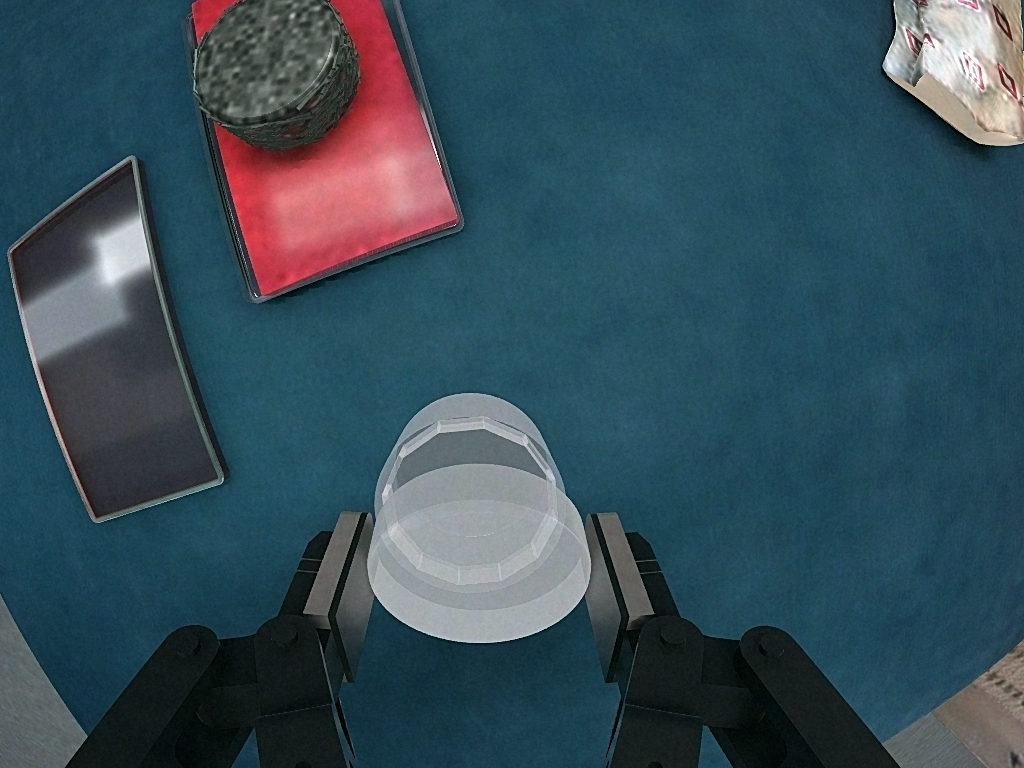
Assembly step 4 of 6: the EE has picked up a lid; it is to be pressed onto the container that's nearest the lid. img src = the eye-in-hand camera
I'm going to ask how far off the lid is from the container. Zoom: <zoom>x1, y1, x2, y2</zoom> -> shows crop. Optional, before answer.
<zoom>310, 380, 670, 740</zoom>
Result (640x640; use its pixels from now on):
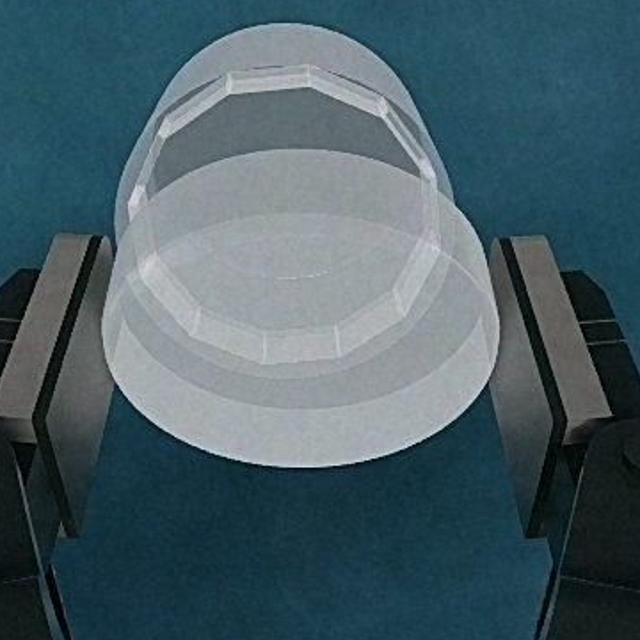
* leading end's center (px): [300, 297]
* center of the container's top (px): [284, 229]
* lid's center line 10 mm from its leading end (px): [300, 349]
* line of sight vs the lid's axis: 46°
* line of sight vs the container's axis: 23°
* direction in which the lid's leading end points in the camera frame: [-0.05, -0.47, 0.88]
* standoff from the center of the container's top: 8.9 mm
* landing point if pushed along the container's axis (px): [300, 271]
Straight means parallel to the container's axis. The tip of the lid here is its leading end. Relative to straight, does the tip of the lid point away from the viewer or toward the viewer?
toward
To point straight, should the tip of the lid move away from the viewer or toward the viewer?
away
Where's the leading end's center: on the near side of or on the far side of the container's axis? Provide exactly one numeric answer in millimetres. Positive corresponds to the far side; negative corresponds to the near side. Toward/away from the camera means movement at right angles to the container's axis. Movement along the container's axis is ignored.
7.0
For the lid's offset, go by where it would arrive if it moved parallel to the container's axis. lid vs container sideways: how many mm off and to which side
2.4 mm, right
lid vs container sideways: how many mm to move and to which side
2.4 mm, left
